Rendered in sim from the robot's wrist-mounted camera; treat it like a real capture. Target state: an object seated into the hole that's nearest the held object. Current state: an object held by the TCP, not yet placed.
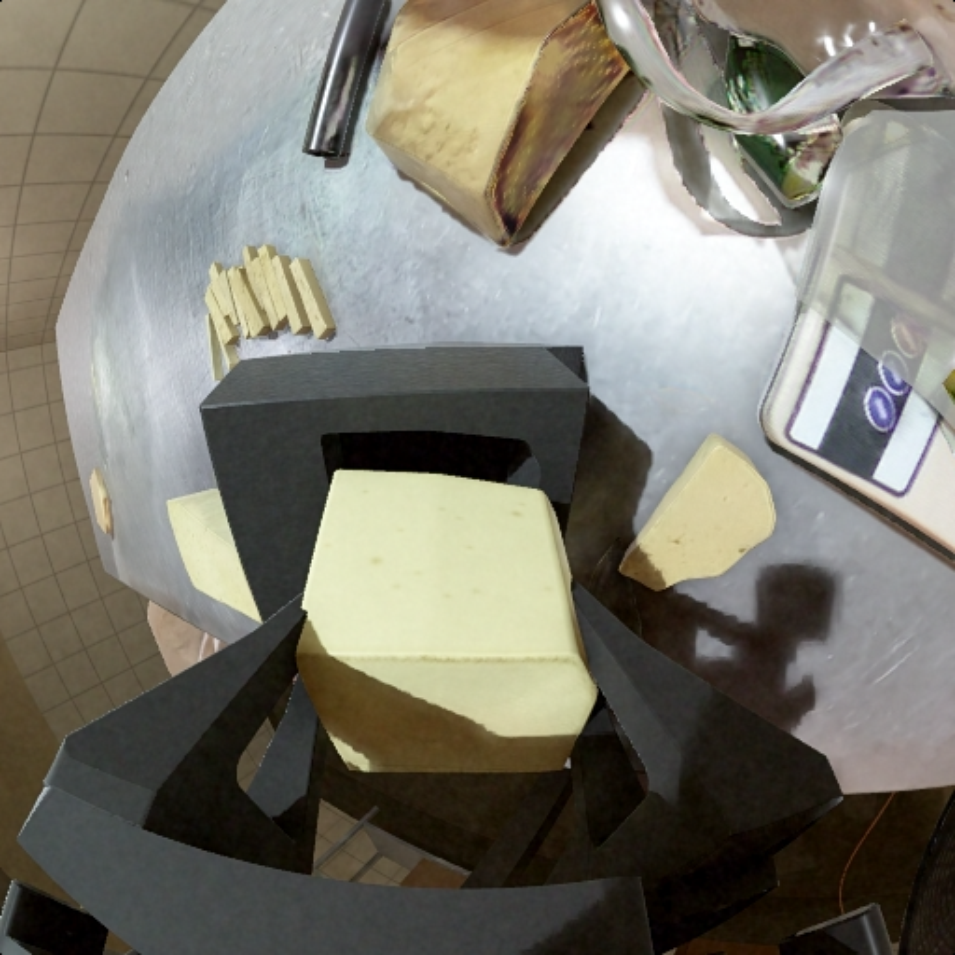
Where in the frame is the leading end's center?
x=448, y=544
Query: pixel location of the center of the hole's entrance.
x=436, y=504
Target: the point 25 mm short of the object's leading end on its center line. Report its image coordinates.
x=446, y=605
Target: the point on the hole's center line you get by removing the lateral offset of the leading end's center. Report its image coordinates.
x=440, y=523
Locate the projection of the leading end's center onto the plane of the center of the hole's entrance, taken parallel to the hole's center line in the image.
x=444, y=525
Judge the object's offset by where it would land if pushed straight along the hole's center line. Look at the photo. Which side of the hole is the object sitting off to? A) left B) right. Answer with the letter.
B
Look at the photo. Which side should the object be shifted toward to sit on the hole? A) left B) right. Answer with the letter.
A
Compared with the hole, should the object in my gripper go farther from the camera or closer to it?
It should go closer to the camera.
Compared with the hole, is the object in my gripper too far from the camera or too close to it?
It's too far from the camera.
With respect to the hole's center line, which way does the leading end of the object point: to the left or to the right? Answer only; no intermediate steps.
right
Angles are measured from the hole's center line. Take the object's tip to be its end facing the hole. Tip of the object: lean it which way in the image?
Left
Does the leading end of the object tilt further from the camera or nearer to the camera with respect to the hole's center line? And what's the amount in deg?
2° further
